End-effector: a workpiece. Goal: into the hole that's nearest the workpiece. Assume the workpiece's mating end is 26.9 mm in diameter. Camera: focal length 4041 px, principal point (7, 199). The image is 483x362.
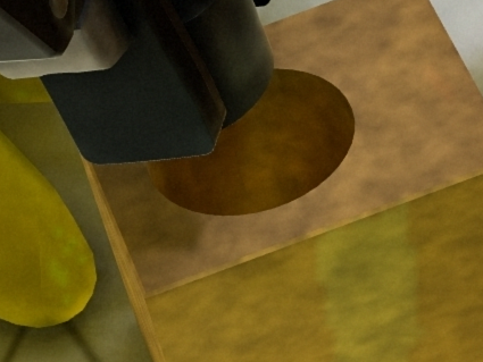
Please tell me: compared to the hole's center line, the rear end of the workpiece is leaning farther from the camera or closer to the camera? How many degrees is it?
1° closer
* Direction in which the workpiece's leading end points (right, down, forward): [0.32, 0.68, 0.66]
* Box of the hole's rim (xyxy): [146, 68, 353, 215]
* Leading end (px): (188, 82)
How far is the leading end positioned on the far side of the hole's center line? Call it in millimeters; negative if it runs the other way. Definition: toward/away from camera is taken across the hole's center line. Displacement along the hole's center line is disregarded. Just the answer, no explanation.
-2.1
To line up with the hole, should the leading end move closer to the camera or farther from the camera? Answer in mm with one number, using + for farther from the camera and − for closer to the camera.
2.1
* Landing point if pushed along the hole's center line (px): (212, 161)
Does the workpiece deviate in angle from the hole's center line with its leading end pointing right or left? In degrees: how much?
4° right
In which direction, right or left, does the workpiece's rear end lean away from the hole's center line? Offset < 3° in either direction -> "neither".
Left
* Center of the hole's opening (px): (249, 140)
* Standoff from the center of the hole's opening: 16.2 mm
